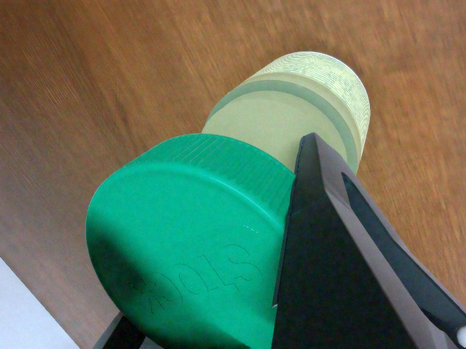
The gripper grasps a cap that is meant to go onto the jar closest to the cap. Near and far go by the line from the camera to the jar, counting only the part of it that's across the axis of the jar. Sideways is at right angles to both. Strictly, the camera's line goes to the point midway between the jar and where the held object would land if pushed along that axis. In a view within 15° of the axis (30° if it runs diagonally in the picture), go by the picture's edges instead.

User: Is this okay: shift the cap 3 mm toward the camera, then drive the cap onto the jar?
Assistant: No. Tilt the cap's back end 7° away from the camera, pivoting on its leading end. Then make that move, and slide it straight on.

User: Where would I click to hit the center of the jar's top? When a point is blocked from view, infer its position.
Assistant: (263, 173)

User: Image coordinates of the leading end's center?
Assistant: (218, 238)

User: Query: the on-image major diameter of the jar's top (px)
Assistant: 155 px

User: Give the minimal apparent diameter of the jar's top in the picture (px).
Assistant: 125 px

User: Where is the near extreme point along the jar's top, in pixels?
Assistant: (305, 113)

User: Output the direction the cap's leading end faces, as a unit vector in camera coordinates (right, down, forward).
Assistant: [0.37, -0.40, 0.84]

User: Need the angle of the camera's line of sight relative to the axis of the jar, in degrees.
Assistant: 36°

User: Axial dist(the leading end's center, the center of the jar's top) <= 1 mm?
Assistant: no

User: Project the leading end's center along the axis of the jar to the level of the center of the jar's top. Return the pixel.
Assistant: (260, 178)
